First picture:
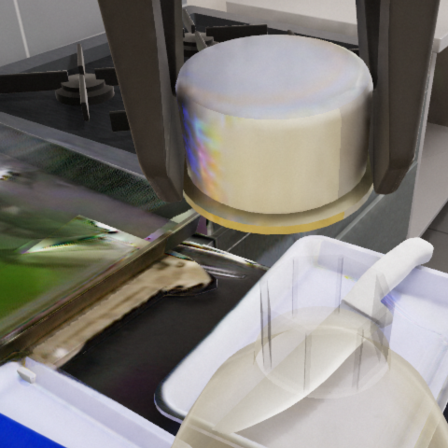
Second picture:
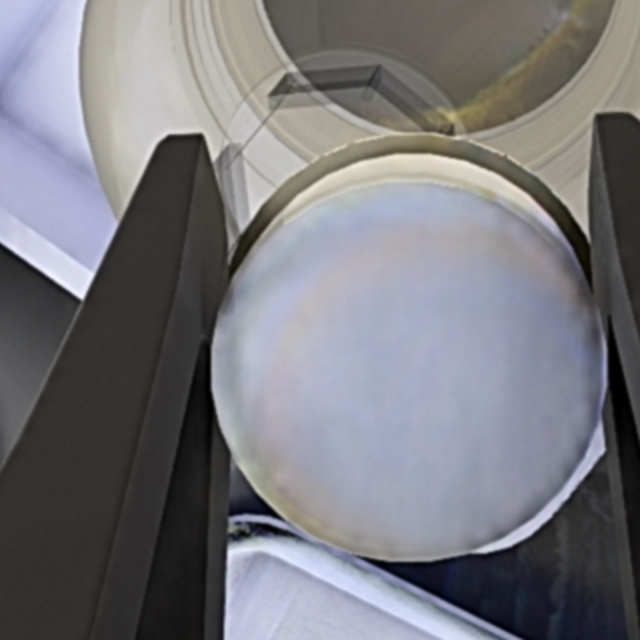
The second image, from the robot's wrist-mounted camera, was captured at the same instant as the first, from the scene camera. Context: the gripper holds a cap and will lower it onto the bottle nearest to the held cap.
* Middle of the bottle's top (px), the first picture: (326, 291)
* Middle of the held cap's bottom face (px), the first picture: (277, 174)
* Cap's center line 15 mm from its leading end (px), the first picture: (274, 90)
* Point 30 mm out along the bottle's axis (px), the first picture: (335, 138)
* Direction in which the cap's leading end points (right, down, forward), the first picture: [-0.01, 0.72, 0.70]
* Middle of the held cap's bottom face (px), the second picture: (414, 324)
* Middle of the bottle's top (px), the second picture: (332, 212)
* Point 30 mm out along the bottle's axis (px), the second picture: (294, 302)
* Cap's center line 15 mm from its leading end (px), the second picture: (409, 364)
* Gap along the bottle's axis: 0.0213 m
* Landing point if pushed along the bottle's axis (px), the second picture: (425, 258)
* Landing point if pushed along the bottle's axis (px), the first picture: (277, 276)
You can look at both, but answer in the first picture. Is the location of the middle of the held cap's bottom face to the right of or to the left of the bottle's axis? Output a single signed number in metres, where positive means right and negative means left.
-0.0091
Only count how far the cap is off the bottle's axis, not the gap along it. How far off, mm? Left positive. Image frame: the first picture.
9.1 mm
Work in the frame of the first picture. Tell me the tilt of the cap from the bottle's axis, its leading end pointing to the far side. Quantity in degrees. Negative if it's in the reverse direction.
+6
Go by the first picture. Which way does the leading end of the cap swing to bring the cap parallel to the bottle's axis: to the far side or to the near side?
Near side
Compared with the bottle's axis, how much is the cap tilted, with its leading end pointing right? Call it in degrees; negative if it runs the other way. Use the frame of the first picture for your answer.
+1
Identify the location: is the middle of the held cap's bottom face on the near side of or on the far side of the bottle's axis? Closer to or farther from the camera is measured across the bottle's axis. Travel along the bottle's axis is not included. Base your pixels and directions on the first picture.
Far side
